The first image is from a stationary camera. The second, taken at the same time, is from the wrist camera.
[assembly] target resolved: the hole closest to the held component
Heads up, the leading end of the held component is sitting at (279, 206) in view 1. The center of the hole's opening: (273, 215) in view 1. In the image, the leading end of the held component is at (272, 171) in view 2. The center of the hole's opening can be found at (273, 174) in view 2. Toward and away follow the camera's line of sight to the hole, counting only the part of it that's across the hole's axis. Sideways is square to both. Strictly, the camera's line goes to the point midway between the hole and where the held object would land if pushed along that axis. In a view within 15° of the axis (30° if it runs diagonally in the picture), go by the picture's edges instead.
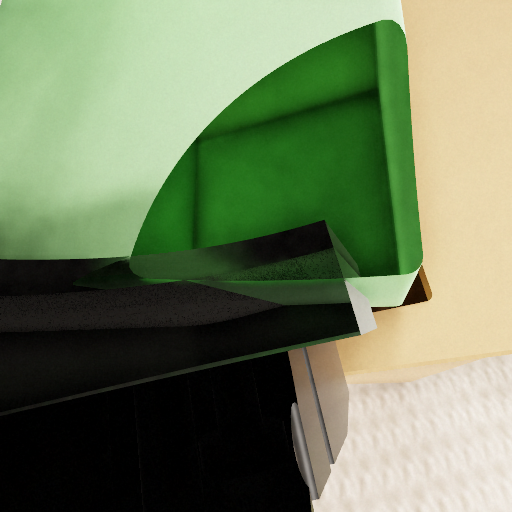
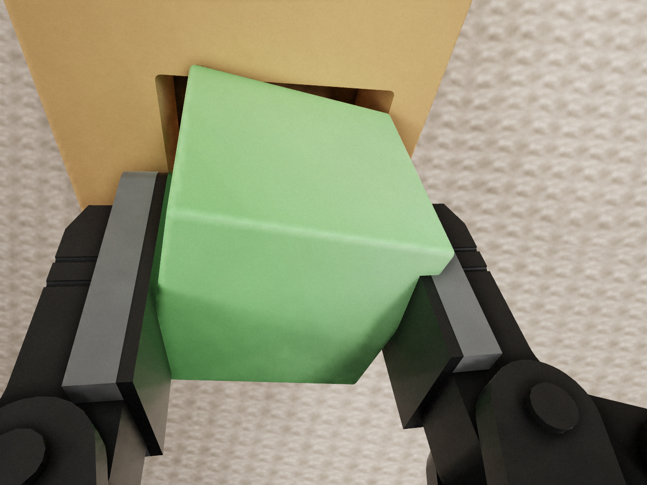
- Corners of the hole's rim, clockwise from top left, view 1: (176, 166), (354, 71), (434, 299), (198, 348)
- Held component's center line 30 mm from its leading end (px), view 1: (169, 89)
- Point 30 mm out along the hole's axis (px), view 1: (147, 128)
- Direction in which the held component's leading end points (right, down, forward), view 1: [0.40, 0.20, 0.89]
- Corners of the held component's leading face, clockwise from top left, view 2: (190, 61), (390, 112), (327, 245), (169, 223)
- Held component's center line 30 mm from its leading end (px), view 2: (284, 290)
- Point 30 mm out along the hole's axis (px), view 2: (284, 297)
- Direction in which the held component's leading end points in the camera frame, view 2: [-0.14, -0.71, 0.69]
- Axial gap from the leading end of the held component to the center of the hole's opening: 0.0017 m
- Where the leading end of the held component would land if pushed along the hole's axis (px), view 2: (272, 166)
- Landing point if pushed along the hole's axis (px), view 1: (283, 209)
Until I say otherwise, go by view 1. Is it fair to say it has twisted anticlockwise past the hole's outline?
No
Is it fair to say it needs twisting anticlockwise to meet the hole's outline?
Yes
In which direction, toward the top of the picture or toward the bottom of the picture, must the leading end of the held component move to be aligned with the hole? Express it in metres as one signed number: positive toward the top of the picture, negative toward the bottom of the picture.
-0.0020
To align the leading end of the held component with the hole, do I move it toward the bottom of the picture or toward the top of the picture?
Down
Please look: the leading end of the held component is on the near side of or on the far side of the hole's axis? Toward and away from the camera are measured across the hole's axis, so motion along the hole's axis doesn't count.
Near side
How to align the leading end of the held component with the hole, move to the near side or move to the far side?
Far side
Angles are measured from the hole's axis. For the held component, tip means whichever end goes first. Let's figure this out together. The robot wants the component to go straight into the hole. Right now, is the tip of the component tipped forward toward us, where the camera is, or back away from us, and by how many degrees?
Back away from us, 2.3 degrees.
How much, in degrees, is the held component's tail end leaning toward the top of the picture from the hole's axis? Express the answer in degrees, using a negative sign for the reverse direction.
3.8
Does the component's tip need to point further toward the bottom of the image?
No
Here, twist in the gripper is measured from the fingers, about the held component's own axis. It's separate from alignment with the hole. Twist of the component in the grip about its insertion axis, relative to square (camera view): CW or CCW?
CW
